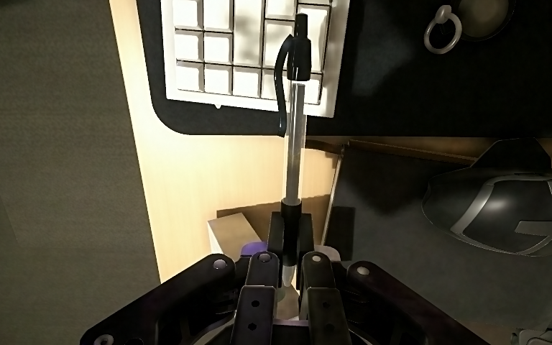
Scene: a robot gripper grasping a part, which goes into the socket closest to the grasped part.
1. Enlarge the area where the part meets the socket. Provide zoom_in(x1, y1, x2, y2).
zoom_in(220, 200, 340, 320)
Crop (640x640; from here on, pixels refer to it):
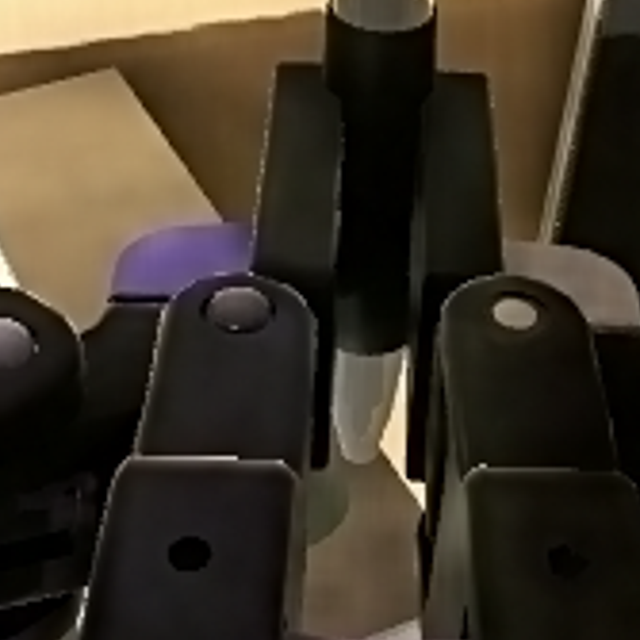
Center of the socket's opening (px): [277, 498]
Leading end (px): [359, 452]
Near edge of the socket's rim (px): [278, 553]
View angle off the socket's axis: 47°
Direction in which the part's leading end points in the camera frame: [-0.03, 0.92, 0.39]
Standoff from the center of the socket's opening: 9 mm
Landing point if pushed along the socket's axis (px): [361, 513]
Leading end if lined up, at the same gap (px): [274, 438]
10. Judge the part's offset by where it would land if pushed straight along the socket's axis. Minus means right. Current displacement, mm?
-9 mm
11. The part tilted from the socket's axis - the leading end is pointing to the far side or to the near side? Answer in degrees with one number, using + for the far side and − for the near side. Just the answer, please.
0
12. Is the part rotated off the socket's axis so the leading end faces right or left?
Left
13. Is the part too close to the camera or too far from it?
Too close
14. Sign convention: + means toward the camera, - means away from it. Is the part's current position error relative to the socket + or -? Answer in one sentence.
The error is +.
